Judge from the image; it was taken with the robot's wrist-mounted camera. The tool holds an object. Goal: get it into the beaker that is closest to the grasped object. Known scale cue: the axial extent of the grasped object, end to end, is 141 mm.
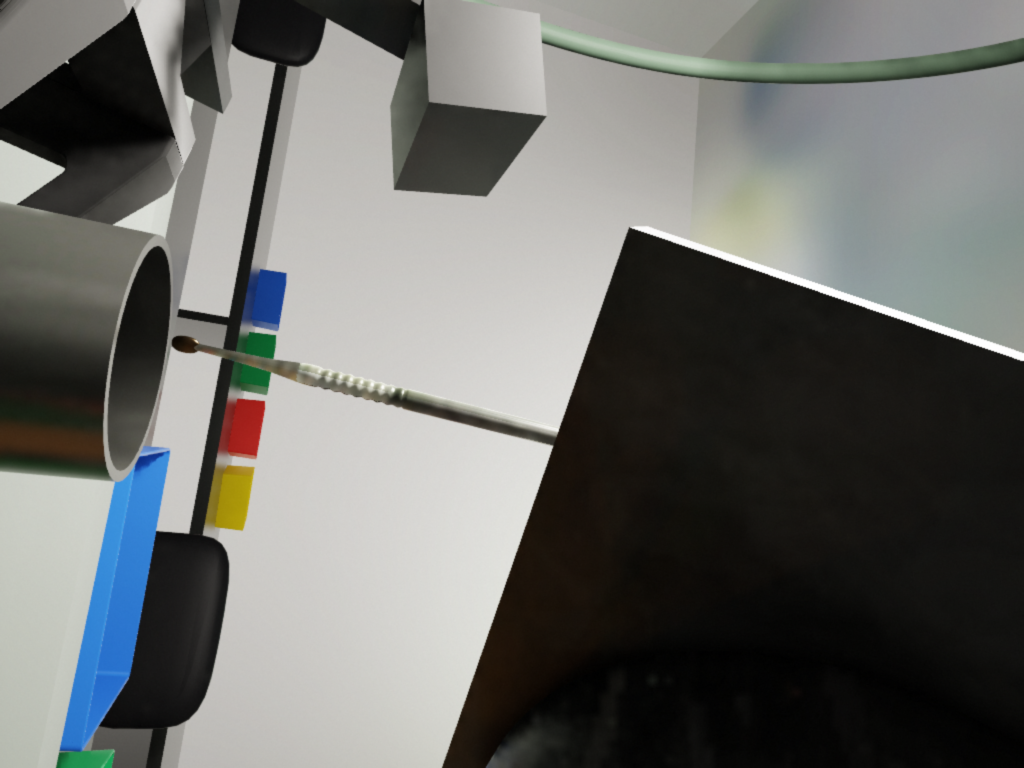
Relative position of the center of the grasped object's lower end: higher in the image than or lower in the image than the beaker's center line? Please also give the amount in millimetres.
Higher, 4.0 mm
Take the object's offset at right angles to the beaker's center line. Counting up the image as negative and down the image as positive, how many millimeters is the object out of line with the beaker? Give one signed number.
-4.0 mm
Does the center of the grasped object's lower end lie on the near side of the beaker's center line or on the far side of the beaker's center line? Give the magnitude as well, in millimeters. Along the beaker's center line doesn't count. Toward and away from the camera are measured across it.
Far side, 2.5 mm
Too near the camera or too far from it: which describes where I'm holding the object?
Too far from it.
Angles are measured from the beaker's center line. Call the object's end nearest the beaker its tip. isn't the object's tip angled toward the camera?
no
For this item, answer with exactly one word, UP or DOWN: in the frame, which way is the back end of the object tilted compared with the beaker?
DOWN
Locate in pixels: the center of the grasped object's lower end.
(172, 341)
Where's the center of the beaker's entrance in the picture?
(142, 358)
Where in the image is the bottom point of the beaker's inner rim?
(123, 470)
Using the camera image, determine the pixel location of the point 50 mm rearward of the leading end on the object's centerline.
(426, 405)
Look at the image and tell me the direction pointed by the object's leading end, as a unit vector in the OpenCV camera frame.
[-0.96, -0.25, -0.12]
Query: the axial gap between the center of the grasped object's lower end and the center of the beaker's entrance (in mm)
4.0 mm
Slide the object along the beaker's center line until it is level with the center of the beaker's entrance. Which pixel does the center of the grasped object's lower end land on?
(149, 337)
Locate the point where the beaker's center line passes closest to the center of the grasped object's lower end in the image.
(166, 361)
